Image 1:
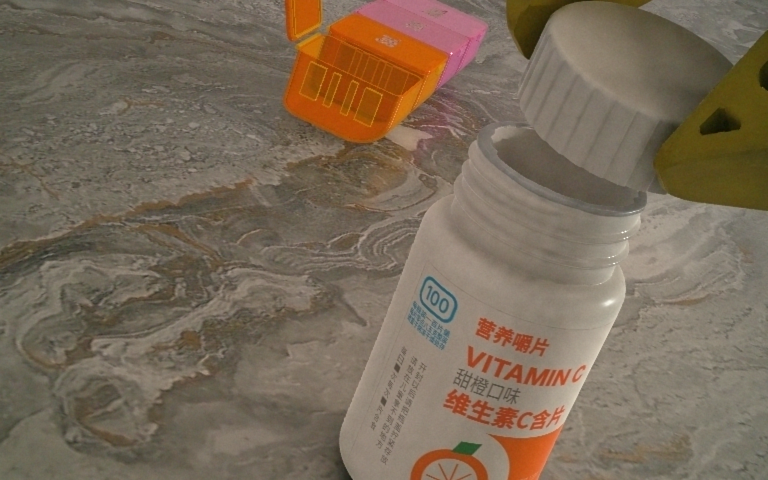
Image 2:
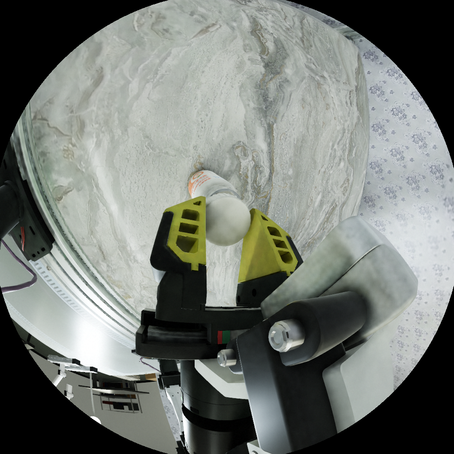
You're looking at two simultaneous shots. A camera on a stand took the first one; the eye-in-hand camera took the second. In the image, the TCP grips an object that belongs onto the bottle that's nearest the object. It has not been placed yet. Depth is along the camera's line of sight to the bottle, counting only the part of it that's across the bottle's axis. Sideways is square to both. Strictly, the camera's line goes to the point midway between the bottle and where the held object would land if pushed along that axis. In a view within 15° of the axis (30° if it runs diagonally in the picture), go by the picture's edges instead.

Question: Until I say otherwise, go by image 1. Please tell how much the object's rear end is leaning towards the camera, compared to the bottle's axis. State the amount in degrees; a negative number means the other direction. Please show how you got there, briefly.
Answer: If it were straight, the object would be seen about 73° from end-on
It's seen about 62° from end-on
Its rear end leans 73 - 62 = 11° towards the camera, so its leading end points away from the camera
Answer: +11
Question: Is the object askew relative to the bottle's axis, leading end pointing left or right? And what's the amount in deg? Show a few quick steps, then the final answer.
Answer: Leading end at (618,125)
10 mm back along its center line: (640,82)
If it were straight, that would be at (639,78)
The difference has a component of 1.9 px right
At about 5.36 px/mm, that's 1.9 / 5.36 = 0.4 mm
Its rear end leans asin(0.4 / 10) = 2° that way, so its leading end points left
Answer: 2° left
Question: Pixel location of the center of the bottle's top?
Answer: (564,164)
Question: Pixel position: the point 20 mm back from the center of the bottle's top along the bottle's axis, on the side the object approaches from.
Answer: (604,72)
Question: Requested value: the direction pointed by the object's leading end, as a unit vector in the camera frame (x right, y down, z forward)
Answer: [-0.30, 0.74, 0.60]
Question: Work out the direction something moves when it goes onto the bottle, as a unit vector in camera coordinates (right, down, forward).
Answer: [-0.32, 0.84, 0.43]
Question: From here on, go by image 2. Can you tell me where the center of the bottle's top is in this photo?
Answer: (223,207)
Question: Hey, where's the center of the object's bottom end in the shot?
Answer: (221,217)
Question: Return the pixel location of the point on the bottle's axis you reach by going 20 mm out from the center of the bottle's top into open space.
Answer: (232,217)
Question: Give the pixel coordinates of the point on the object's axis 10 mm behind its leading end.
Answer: (224,220)
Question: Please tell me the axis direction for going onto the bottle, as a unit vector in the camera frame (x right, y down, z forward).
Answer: [-0.35, -0.48, 0.80]
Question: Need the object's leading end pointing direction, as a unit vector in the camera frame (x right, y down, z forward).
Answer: [-0.27, -0.34, 0.90]
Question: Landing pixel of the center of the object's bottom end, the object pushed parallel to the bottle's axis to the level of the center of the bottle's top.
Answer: (217,212)
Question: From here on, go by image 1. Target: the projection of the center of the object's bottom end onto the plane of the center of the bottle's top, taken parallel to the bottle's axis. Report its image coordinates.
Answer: (596,175)
